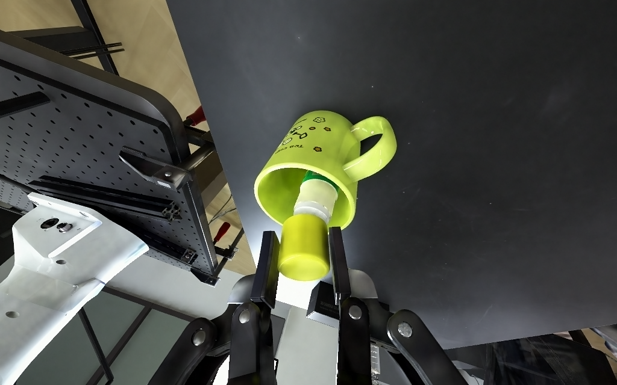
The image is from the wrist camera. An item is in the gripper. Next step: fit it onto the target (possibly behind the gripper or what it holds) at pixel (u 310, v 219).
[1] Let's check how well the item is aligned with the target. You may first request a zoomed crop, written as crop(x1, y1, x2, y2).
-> crop(260, 190, 360, 290)
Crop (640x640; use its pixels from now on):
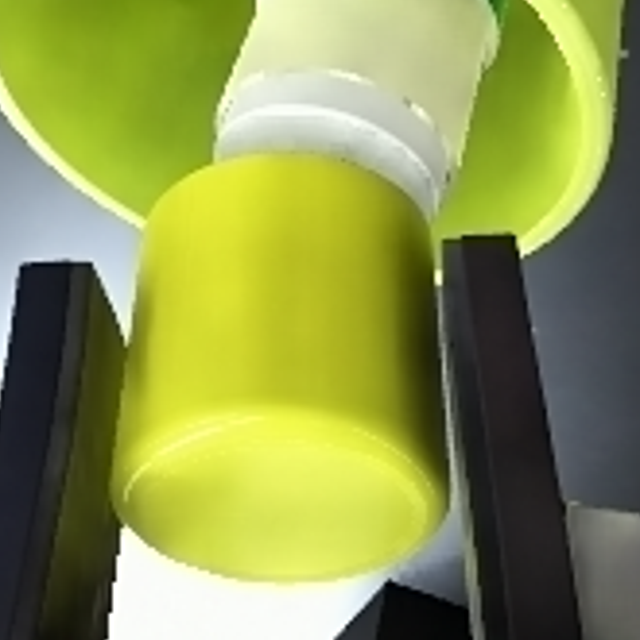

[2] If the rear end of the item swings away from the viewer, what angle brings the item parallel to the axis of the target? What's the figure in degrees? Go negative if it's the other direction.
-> 7

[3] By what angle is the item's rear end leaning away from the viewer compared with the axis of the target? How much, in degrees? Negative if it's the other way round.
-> -7

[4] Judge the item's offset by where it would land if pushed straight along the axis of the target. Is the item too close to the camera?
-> No.

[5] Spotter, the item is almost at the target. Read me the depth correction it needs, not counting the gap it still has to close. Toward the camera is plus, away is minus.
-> +5 mm

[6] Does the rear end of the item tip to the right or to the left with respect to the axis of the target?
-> Right

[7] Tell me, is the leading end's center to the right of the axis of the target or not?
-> No

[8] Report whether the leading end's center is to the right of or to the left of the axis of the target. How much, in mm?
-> 2 mm left

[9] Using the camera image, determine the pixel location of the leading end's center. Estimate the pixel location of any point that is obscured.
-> (287, 248)

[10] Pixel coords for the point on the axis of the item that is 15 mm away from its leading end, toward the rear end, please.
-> (284, 371)

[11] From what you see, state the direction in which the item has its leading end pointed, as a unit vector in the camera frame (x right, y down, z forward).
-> [0.01, -0.65, 0.76]

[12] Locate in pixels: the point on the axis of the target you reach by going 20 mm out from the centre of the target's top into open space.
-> (272, 354)

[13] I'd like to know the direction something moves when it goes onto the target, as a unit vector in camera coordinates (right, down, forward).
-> [0.25, -0.69, 0.68]

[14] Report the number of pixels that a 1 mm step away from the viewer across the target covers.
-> 5.5

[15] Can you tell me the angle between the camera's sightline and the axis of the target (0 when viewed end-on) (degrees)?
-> 55

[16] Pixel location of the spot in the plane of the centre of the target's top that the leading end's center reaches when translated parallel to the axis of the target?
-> (299, 210)
